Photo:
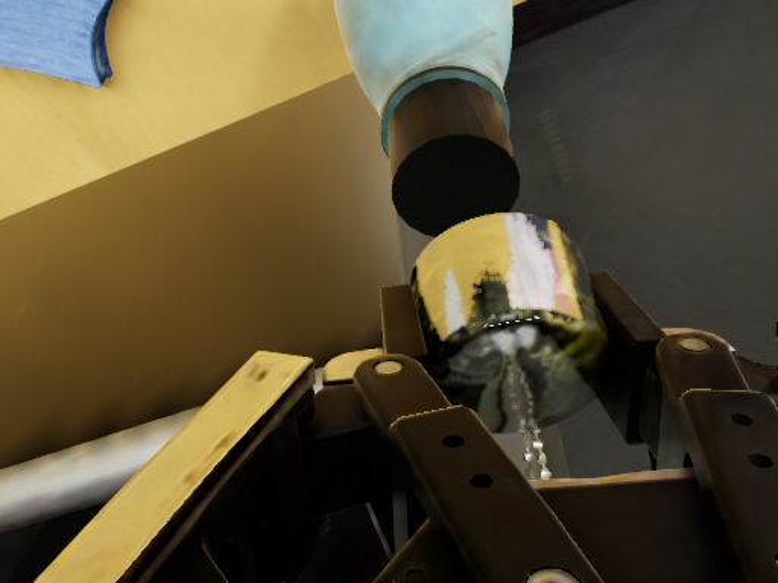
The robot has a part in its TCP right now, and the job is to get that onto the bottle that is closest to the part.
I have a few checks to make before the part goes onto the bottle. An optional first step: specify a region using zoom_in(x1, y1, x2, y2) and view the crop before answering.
zoom_in(250, 10, 710, 470)
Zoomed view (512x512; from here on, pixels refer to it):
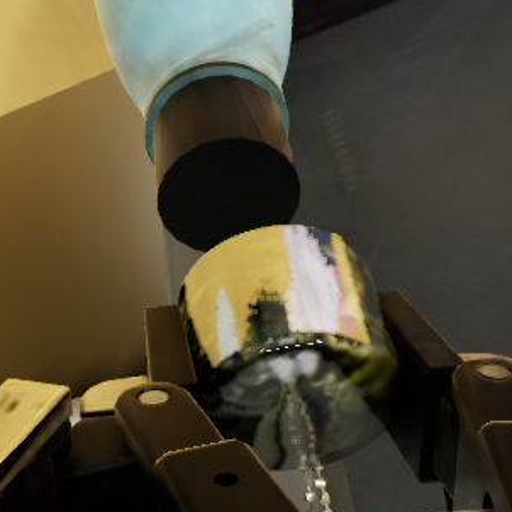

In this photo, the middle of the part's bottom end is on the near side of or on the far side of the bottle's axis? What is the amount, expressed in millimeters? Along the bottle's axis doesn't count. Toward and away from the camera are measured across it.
near side, 0.2 mm

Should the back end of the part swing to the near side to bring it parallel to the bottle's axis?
yes

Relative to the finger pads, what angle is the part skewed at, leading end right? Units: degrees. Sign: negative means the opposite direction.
+2
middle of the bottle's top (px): (228,199)
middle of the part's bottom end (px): (274,296)
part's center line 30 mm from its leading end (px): (297,416)
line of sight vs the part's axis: 46 degrees
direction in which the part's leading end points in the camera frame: [-0.04, -0.72, 0.69]
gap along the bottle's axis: 35.2 mm
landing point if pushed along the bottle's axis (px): (252,194)
